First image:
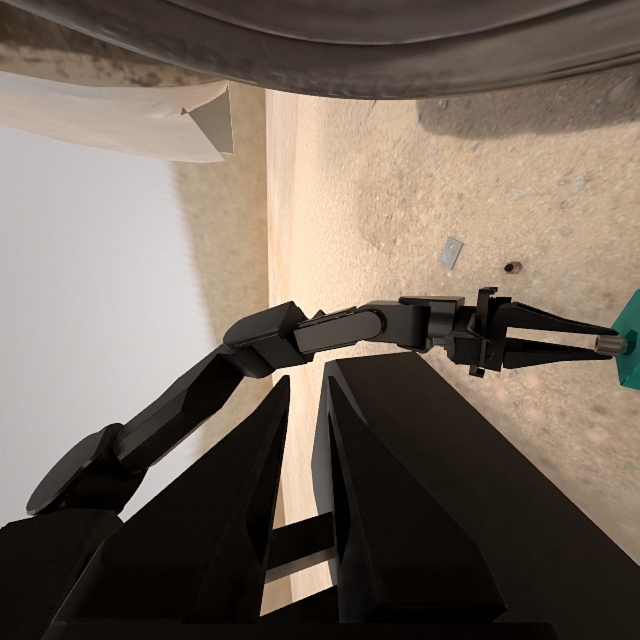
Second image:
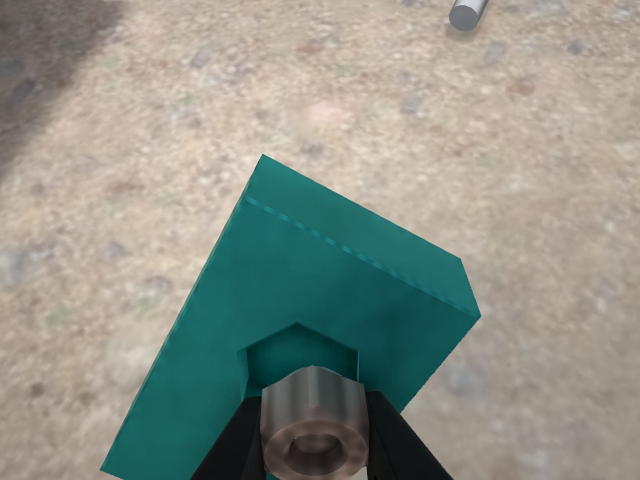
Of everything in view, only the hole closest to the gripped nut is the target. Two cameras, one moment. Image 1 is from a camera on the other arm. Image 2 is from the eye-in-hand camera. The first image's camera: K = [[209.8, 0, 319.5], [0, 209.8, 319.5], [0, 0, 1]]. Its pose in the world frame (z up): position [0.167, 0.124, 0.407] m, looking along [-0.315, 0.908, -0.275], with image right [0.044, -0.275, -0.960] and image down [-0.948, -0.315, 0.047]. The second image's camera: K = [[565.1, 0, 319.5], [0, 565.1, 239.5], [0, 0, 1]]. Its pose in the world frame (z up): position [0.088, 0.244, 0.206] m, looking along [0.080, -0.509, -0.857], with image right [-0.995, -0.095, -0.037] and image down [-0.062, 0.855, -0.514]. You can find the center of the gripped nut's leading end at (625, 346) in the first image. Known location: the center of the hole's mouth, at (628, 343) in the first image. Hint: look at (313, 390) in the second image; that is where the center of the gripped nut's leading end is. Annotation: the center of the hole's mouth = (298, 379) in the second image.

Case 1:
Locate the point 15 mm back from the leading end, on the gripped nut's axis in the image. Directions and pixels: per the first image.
(597, 342)
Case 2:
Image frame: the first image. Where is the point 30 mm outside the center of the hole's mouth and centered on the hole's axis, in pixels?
(577, 335)
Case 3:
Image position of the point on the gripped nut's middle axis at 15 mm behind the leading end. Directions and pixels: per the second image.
(315, 452)
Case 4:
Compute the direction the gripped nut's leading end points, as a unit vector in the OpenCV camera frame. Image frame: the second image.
[-0.04, -0.52, 0.86]
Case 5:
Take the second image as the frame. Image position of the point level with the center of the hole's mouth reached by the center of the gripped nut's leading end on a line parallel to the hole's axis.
(313, 387)
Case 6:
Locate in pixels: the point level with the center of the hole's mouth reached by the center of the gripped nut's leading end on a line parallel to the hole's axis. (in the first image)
(626, 346)
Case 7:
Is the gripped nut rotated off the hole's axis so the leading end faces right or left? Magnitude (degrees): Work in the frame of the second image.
Left, 6°
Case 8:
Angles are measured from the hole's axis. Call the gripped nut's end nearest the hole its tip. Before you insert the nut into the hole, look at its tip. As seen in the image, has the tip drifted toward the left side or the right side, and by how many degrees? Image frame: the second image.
The left side, 6 degrees
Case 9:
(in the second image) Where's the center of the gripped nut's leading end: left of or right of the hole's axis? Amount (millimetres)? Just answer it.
Right, 3 mm
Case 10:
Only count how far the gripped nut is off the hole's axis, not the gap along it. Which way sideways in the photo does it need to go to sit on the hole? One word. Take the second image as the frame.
left
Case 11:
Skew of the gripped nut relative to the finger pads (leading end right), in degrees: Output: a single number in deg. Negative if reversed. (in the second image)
0
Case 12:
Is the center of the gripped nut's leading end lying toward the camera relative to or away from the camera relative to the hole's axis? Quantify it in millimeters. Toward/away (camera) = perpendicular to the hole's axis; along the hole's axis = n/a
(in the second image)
Away, 2 mm
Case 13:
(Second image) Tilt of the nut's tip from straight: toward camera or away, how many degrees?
Toward, 4°
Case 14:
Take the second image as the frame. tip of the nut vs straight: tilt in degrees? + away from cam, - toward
-4°
